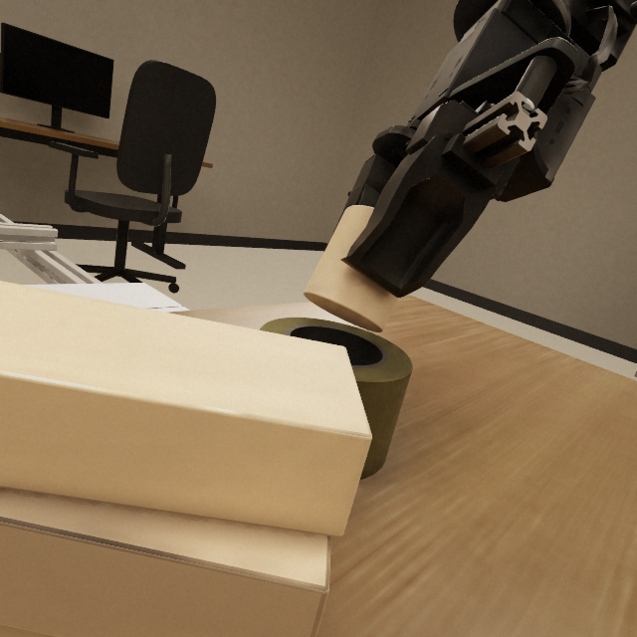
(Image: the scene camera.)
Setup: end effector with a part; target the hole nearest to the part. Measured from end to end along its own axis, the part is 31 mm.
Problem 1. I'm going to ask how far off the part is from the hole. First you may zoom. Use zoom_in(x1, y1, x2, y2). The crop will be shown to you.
zoom_in(240, 220, 430, 410)
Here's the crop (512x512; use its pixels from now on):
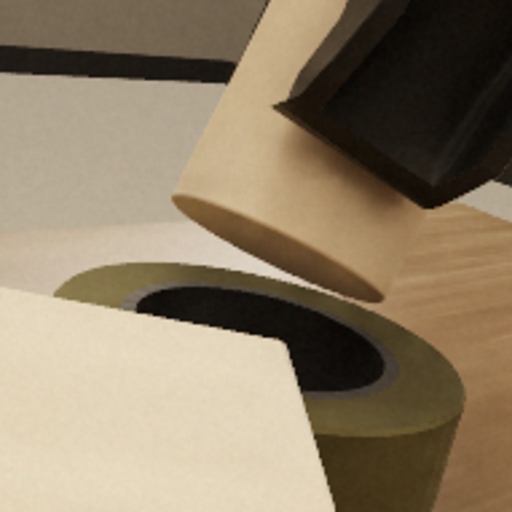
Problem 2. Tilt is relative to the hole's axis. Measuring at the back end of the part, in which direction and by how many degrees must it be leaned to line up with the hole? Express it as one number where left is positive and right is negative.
+12°
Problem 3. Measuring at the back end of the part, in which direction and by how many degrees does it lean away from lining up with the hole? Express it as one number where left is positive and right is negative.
-12°
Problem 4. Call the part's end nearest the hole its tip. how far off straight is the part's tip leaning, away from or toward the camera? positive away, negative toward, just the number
-23°
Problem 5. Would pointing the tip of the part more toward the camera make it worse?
Yes
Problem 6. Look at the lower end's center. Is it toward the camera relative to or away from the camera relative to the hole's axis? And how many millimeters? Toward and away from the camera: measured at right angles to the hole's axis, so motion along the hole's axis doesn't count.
toward, 4.1 mm
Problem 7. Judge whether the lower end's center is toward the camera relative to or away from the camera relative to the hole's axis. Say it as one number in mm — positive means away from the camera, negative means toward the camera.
-4.1
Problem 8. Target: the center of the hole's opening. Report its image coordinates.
(260, 334)
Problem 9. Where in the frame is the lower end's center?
(275, 251)
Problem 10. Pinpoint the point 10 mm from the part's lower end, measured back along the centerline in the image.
(312, 176)
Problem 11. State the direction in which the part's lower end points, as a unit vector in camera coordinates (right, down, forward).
[-0.44, 0.89, -0.10]
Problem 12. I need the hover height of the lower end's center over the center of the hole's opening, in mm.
12.0 mm
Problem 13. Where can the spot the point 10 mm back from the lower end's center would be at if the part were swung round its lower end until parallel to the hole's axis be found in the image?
(295, 170)
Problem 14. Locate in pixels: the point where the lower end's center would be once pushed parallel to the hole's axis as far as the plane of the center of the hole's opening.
(253, 344)
